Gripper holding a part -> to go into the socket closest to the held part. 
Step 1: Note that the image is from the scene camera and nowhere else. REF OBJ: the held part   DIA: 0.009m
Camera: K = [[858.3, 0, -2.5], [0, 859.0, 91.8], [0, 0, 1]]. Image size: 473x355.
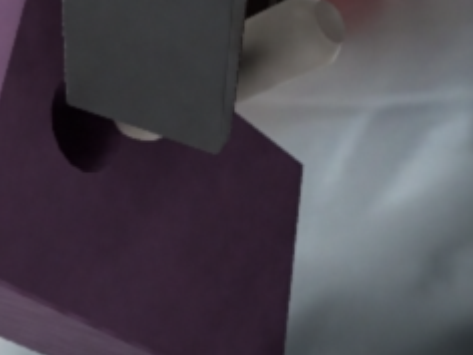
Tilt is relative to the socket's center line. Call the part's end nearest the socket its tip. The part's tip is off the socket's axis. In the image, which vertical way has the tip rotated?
Down
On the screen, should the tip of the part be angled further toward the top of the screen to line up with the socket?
Yes
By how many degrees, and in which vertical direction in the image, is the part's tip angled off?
11° down
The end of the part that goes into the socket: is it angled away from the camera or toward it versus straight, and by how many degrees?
Away from the camera, 5°
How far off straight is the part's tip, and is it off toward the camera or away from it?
5°, away from the camera
